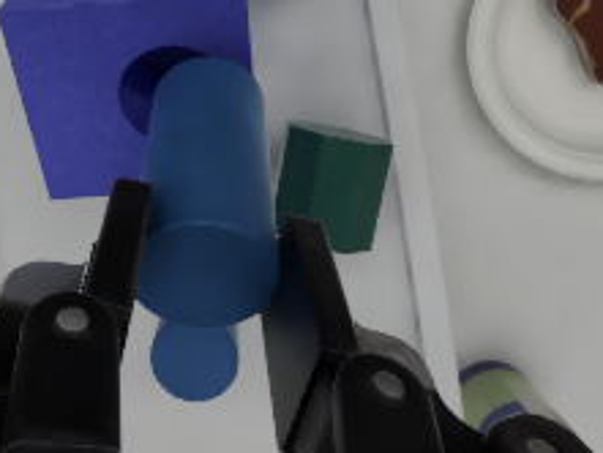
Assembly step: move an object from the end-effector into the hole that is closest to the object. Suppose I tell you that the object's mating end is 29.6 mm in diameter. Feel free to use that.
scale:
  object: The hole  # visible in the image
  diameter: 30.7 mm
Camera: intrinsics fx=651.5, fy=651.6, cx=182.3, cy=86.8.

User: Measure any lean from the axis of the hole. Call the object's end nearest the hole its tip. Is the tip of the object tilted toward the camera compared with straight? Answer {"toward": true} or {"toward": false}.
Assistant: {"toward": true}

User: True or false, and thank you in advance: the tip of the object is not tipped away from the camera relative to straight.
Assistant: True

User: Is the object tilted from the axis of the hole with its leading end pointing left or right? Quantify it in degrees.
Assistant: 0 degrees

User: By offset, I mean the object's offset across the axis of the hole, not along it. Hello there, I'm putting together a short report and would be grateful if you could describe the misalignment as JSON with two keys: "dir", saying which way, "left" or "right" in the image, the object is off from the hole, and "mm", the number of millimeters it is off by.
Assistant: {"dir": "right", "mm": 9}

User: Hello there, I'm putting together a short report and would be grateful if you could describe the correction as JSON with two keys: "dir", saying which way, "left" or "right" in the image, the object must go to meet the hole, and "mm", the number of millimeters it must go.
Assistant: {"dir": "left", "mm": 9}

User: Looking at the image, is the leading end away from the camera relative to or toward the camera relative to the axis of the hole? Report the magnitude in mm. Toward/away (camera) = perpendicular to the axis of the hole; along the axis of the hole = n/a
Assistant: Toward, 1 mm
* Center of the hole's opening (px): (174, 96)
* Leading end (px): (208, 103)
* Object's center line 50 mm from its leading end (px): (203, 242)
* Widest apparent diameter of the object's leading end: 111 px
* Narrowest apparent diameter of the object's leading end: 91 px
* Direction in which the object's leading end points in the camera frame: [0.05, -0.54, 0.84]
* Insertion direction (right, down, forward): [0.04, -0.49, 0.87]
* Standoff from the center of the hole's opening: 4 mm
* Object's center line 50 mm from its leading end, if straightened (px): (206, 231)
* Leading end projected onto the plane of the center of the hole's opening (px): (208, 96)
